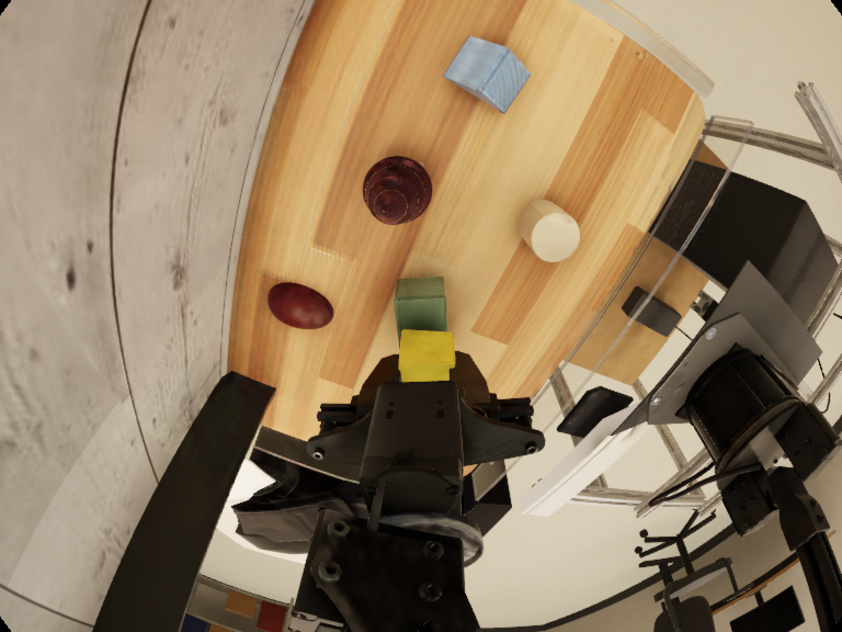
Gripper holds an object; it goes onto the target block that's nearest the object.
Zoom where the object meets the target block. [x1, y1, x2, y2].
[350, 280, 490, 420]
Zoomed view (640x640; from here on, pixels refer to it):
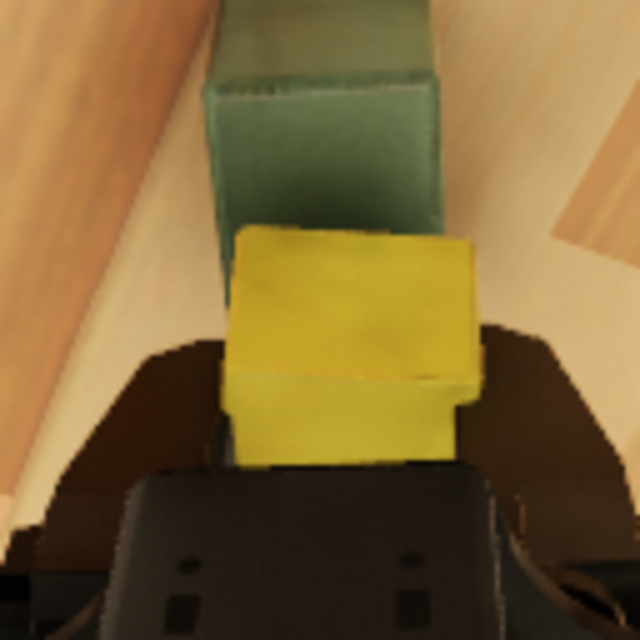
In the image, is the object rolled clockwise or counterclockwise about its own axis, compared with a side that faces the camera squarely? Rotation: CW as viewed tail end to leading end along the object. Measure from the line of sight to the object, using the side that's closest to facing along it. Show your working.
Across its leading end, its midline runs from (235, 316) to (464, 329)
Square to the camera, that would run from (235, 320) to (464, 324)
So it's rolled about 3° clockwise
Final answer: clockwise
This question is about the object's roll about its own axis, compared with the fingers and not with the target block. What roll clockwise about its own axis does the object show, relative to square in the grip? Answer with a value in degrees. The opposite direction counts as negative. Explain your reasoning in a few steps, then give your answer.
Across its leading end, its midline runs from (235, 316) to (464, 329)
Square in the fingers, that would run from (236, 327) to (464, 318)
So it's rolled about 7° clockwise
Final answer: 7
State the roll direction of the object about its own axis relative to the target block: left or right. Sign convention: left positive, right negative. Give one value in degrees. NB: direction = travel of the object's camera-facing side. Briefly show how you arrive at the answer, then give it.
Across its leading end, its midline runs from (235, 316) to (464, 329)
Matched to the target block, that would run from (236, 327) to (464, 318)
So it's rolled about 7° right
Final answer: -7
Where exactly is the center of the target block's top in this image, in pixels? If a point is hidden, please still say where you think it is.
(334, 286)
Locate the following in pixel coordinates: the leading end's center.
(350, 323)
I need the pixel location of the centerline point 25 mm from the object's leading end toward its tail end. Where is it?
(347, 453)
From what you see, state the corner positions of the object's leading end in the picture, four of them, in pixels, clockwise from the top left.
(238, 222), (476, 235), (453, 415), (233, 403)
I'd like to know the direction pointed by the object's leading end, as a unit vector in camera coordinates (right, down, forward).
[0.02, -0.52, 0.85]
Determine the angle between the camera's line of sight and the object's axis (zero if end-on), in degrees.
37 degrees
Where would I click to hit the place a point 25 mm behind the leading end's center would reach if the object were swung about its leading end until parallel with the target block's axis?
(349, 451)
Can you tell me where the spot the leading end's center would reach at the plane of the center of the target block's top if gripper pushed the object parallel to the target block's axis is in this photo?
(350, 285)
